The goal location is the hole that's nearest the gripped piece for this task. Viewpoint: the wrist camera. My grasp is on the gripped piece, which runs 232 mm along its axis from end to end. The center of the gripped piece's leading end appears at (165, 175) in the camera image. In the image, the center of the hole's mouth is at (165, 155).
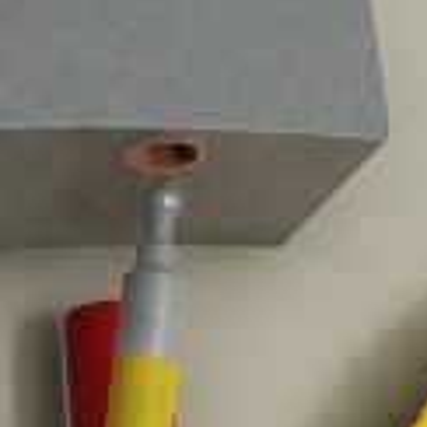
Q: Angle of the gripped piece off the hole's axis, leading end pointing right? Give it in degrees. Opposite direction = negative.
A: 9.6
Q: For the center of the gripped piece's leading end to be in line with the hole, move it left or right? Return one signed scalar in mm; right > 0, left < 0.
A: 0.1
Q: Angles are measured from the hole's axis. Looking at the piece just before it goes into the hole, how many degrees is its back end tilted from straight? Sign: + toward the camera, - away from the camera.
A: +4.2°
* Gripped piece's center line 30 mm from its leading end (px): (145, 362)
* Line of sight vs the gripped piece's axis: 63.5°
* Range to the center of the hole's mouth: 17.2 cm
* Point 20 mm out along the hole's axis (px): (174, 278)
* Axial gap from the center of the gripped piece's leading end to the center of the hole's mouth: 3.5 mm
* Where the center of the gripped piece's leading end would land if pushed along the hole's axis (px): (164, 155)
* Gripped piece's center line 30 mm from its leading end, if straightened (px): (180, 365)
